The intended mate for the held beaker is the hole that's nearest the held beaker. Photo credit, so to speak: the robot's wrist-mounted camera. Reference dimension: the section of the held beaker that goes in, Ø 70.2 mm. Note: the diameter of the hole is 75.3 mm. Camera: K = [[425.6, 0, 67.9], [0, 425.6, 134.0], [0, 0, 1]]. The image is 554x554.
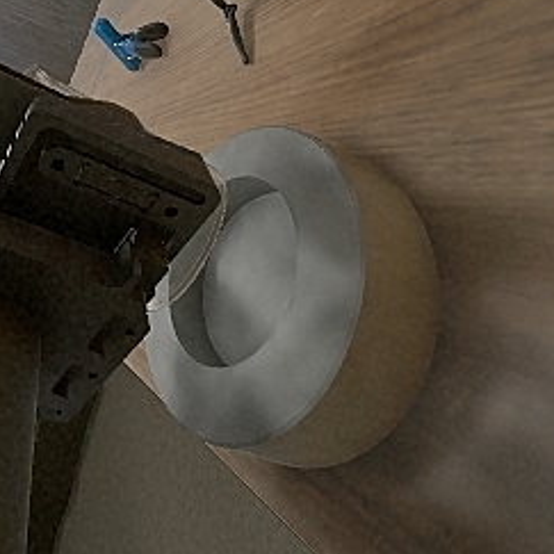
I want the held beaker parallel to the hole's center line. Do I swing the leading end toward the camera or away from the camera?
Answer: away
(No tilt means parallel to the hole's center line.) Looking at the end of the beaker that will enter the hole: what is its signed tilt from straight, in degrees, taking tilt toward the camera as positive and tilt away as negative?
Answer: 10°
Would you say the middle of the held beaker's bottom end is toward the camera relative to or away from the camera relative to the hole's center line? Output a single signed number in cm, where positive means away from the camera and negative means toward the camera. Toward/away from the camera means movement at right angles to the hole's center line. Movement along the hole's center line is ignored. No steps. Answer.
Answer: 2.08
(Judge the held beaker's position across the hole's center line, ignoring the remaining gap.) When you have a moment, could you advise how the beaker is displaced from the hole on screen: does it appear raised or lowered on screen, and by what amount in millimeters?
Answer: Raised, 3.7 mm
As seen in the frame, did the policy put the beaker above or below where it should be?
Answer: Above
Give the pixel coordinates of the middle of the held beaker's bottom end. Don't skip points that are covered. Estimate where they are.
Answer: (182, 239)
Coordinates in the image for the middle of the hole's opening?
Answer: (221, 264)
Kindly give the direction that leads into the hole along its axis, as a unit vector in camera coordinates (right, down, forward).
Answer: [0.90, 0.38, 0.20]
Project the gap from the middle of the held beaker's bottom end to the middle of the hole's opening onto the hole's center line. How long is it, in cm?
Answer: 0.74 cm
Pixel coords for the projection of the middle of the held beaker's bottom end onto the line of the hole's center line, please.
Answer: (205, 258)
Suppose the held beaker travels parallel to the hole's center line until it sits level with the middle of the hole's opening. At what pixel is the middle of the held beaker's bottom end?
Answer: (196, 245)
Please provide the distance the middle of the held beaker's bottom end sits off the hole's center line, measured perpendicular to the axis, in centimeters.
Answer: 2.11 cm
